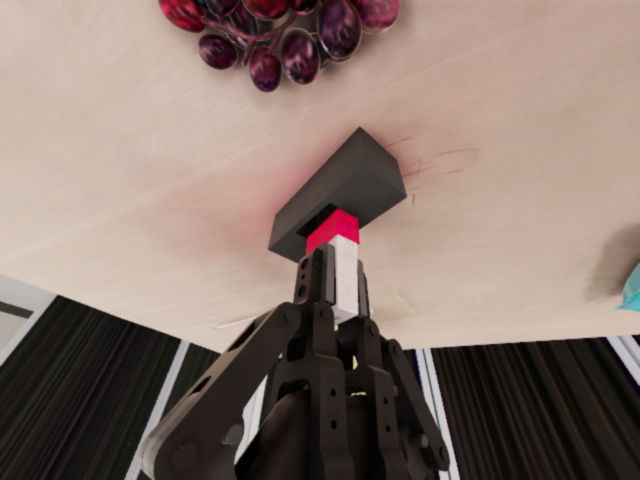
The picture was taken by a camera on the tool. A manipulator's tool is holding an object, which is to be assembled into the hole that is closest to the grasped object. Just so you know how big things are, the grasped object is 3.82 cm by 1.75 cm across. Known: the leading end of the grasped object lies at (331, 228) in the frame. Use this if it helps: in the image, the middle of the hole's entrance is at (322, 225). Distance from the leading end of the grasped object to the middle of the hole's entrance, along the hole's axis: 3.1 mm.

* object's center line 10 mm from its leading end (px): (331, 239)
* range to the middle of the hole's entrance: 17.0 cm
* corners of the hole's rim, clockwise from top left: (295, 232), (330, 202), (352, 216), (315, 243)
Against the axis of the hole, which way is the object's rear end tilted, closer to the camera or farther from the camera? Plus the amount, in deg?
1.0° farther
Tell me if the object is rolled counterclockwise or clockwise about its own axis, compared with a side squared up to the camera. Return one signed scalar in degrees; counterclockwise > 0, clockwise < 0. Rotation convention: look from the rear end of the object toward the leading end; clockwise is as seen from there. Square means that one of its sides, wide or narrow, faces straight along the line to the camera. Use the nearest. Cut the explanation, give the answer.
-34.6
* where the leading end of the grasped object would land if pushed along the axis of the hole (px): (331, 225)
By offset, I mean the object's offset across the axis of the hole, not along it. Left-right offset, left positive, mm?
-7 mm
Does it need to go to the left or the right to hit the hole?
left
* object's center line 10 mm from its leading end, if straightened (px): (331, 239)
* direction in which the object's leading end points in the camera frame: [0.05, -0.79, 0.61]
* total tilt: 1.0°
